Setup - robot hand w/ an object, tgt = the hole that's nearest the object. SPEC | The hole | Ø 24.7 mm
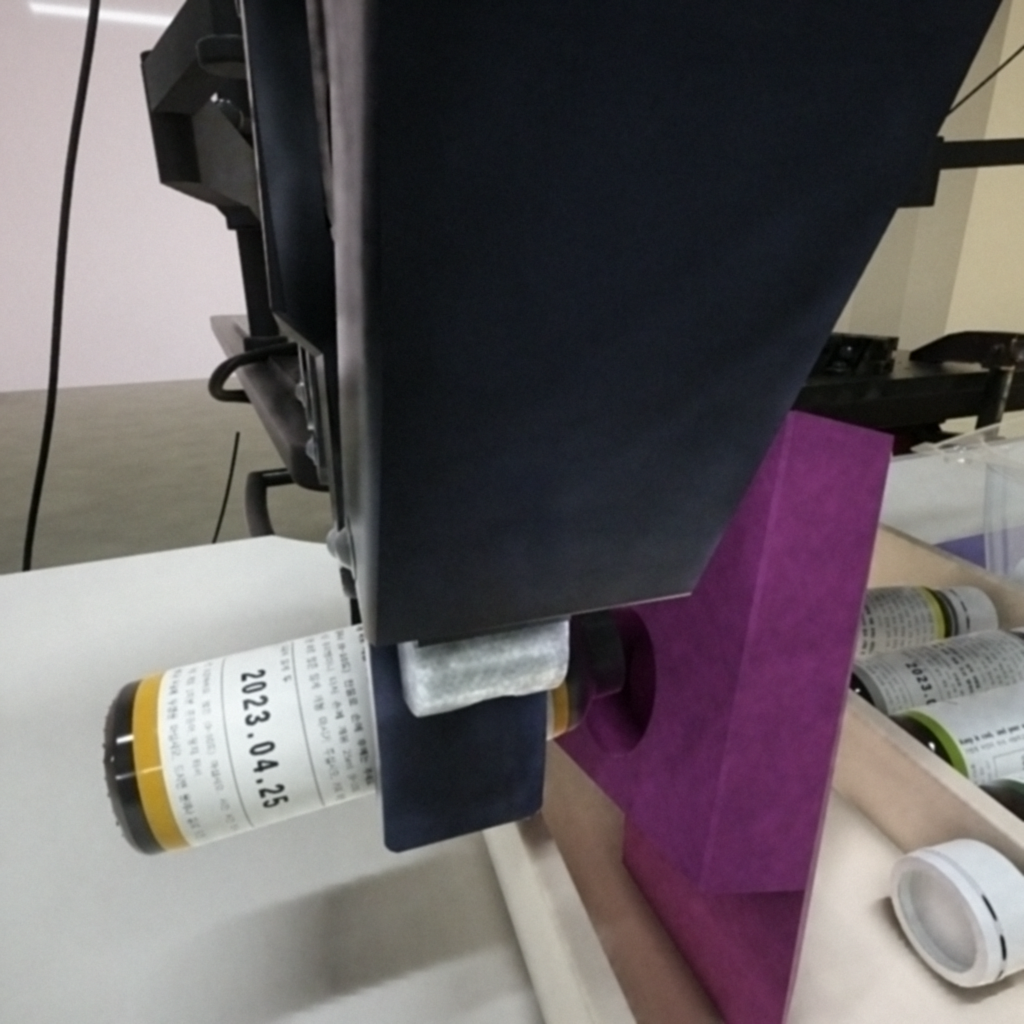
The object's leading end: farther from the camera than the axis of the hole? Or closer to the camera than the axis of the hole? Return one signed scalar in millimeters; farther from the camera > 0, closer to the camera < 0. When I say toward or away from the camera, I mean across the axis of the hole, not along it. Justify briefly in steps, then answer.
Leading end at (603, 642), hole at (615, 678)
Gap along the axis ≈ 5.3 mm
Pushed straight in, it lands at (631, 644)
Its miss has a component of 14.5 px closer to the camera
Scale that way ≈ 3.11 px/mm
Offset = 14.5 / 3.11 = 4.7 mm
=> -4.7

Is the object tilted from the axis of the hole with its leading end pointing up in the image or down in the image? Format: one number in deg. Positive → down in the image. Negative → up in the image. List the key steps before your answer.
Leading end at (603, 642)
50 mm back along its center line: (281, 728)
If it were straight, that would be at (278, 610)
The difference has a component of 120.6 px down in the image
At about 7.43 px/mm, that's 120.6 / 7.43 = 16.2 mm
Its rear end leans asin(16.2 / 50) = 19° that way, so its leading end points up in the image
=> -19

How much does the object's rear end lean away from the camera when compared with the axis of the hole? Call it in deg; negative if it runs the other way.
9
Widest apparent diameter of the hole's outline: 152 px
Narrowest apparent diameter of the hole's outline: 75 px
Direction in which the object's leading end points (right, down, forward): [0.95, -0.20, 0.25]
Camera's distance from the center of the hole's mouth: 12.1 cm
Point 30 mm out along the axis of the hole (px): (443, 665)
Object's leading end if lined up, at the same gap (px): (587, 676)
